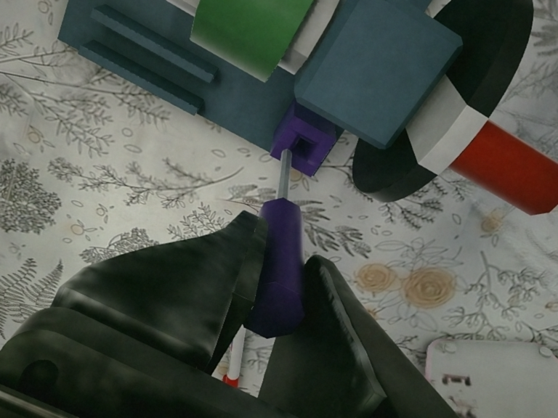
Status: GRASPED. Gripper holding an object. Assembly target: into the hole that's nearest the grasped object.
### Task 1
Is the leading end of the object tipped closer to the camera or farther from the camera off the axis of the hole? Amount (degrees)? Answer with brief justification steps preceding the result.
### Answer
Leading end at [286, 152]
50 mm back along its center line: [283, 185]
If it were straight, that would be at [282, 199]
The difference has a component of 13.1 px closer to the camera
At about 2.07 px/mm, that's 13.1 / 2.07 = 6.3 mm
Its back end leans asin(6.3 / 50) = 7° that way, so its leading end points farther from the camera
Answer: farther, 7°
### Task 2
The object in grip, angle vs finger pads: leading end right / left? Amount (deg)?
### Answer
0°
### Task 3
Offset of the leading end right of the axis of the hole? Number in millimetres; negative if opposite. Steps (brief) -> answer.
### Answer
Leading end at [286, 152], hole at [302, 147]
Gap along the axis ≈ 5.0 mm
Pushed straight in, it lands at [287, 149]
Its miss has a component of 15.3 px left
Scale that way ≈ 1.89 px/mm
Offset = 15.3 / 1.89 = 8.1 mm
Answer: -8.1
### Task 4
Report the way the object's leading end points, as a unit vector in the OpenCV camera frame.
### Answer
[0.04, -0.39, 0.92]
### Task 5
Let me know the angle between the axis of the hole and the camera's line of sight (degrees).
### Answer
23°
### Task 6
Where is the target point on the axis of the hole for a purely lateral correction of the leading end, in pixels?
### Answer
[302, 151]
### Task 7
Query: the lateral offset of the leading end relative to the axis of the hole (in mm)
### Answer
8.3 mm
